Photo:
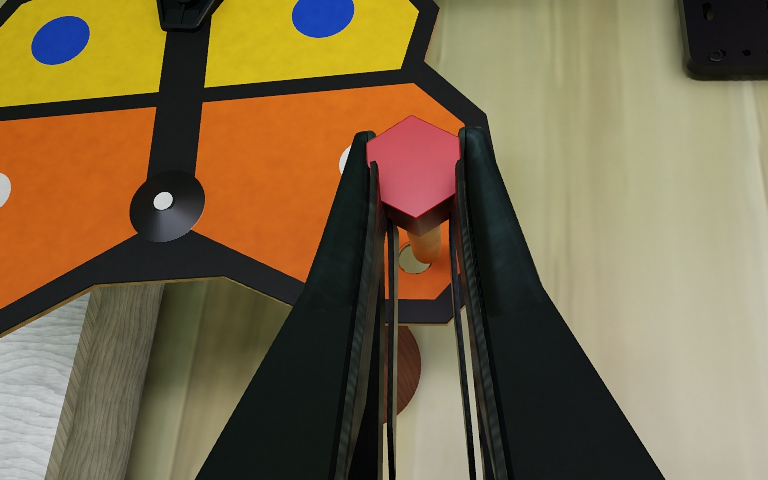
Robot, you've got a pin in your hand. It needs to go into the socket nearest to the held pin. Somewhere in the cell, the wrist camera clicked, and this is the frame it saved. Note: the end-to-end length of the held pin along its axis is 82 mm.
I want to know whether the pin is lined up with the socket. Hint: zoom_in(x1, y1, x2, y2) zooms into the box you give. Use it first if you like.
zoom_in(330, 160, 470, 300)
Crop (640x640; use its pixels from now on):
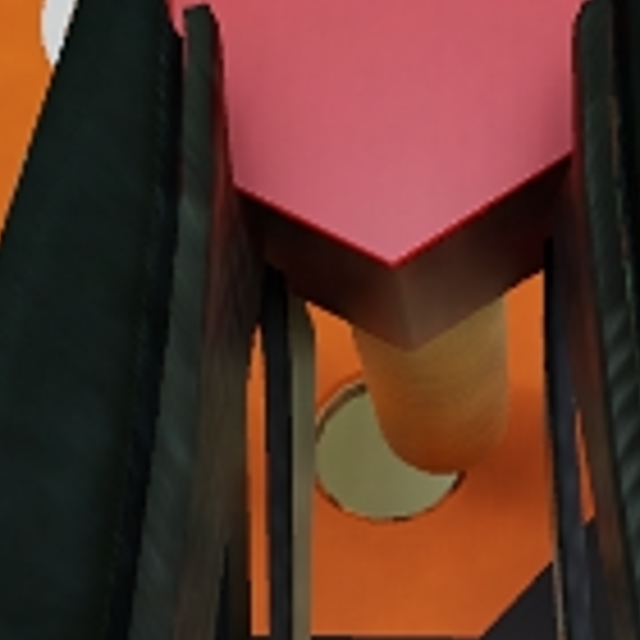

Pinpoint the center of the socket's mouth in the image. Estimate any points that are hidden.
(387, 443)

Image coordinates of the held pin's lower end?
(443, 413)

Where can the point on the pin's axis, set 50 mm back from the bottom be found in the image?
(414, 231)

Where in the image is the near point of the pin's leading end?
(455, 477)

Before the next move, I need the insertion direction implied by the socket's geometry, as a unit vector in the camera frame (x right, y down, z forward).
[0.12, 0.39, 0.91]

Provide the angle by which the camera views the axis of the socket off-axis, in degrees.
22 degrees

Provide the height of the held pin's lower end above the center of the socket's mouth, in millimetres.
3.7 mm

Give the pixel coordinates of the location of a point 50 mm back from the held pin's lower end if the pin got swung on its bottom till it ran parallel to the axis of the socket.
(377, 3)

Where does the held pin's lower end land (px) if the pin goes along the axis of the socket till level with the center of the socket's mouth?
(447, 436)

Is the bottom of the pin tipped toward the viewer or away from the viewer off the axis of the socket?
Away

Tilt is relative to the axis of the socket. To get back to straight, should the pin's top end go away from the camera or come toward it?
Away
